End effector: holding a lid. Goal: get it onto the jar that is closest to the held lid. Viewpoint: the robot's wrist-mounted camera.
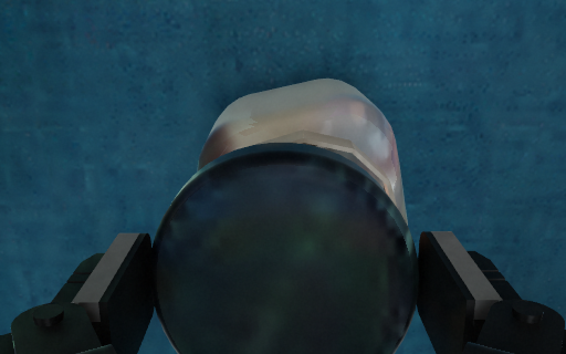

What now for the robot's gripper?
Move the lid 7.5 mm right and 5.2 mm away from the camera. Then slide it straight on.
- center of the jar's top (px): (306, 231)
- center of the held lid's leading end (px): (282, 267)
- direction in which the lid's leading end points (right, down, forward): [0.00, -0.28, 0.96]
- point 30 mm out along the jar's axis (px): (311, 274)
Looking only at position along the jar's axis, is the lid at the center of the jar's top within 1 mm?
no
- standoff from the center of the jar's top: 35.5 mm
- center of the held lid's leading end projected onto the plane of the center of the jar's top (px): (282, 217)
